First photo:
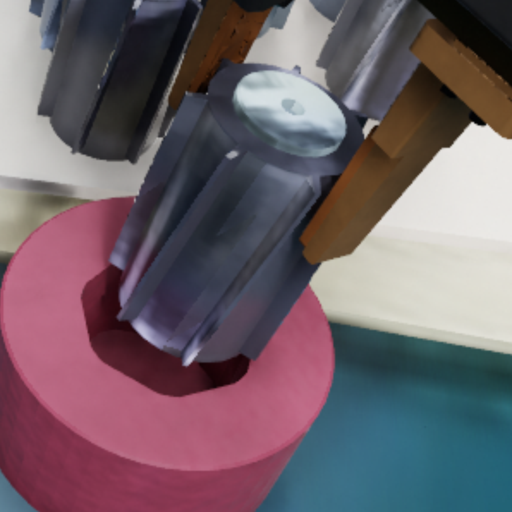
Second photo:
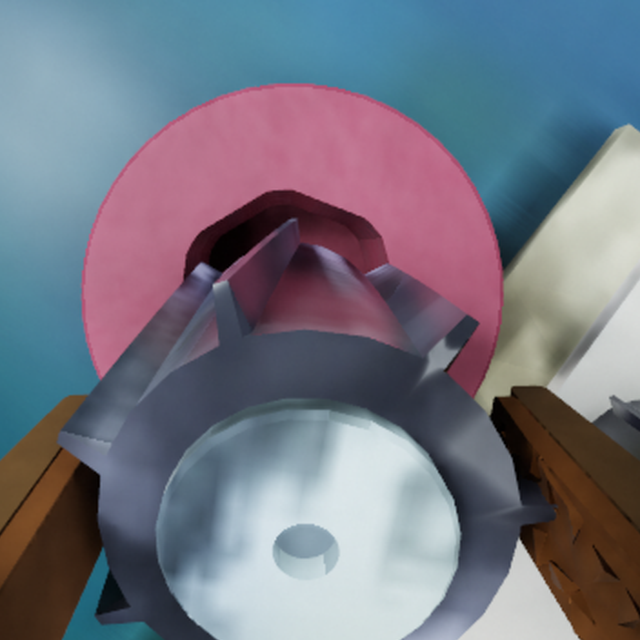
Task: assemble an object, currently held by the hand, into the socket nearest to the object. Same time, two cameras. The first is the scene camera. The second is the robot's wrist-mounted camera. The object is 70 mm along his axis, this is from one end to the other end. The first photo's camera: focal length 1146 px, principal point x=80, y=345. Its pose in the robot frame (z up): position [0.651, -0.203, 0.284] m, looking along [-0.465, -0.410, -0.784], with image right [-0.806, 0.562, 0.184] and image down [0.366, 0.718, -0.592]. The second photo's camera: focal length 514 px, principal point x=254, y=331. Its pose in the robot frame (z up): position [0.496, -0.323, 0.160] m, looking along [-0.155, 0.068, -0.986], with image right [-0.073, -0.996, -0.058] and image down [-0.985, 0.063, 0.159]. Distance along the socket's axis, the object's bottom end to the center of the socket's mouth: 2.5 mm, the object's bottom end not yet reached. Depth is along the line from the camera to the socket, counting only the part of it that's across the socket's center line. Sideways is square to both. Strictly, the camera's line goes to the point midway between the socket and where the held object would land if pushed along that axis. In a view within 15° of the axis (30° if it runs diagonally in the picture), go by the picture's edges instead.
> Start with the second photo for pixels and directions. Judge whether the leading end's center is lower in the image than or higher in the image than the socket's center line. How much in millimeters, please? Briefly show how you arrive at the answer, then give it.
Leading end at x=291, y=332, socket at x=287, y=306
Gap along the axis ≈ 2.5 mm
Pushed straight in, it lands at x=291, y=331
Its miss has a component of 24.6 px down in the image
Scale that way ≈ 4.42 px/mm
Offset = 24.6 / 4.42 = 5.6 mm
=> Lower, 5.6 mm

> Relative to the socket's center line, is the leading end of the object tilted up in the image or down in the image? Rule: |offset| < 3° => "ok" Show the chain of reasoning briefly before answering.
Leading end at x=291, y=332
50 mm back along its center line: x=298, y=443
If it were straight, that would be at x=297, y=398
The difference has a component of 46.2 px down in the image
At about 7.64 px/mm, that's 46.2 / 7.64 = 6.0 mm
Its tail end leans asin(6.0 / 50) = 7° that way, so its leading end points up in the image
=> Up

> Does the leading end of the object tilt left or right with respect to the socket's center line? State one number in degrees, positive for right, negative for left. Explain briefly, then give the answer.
Leading end at x=291, y=332
50 mm back along its center line: x=298, y=443
If it were straight, that would be at x=297, y=398
The difference has a component of 2.5 px right
At about 8.01 px/mm, that's 2.5 / 8.01 = 0.3 mm
Its tail end leans asin(0.3 / 50) = 0° that way
=> 0
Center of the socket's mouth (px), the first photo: x=170, y=320
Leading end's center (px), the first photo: x=187, y=306
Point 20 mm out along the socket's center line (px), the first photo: x=189, y=273
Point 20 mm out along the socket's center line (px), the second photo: x=287, y=318
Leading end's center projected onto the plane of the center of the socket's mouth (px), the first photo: x=184, y=311

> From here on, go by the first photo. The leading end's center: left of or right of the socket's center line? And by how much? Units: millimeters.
Right, 2.8 mm

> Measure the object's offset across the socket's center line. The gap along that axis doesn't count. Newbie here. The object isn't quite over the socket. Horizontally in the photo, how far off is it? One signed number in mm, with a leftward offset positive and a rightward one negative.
-2.8 mm
